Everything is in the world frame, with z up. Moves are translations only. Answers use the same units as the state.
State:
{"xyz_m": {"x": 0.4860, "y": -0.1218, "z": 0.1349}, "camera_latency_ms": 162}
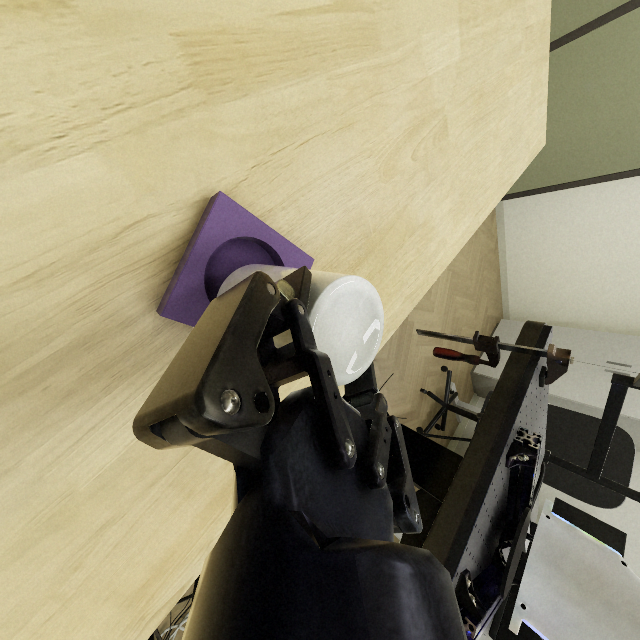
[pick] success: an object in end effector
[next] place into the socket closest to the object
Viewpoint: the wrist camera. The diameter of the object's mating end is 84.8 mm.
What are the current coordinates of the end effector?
{"x": 0.4860, "y": -0.1218, "z": 0.1349}

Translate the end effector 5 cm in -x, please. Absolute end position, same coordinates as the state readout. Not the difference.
{"x": 0.4360, "y": -0.1218, "z": 0.1349}
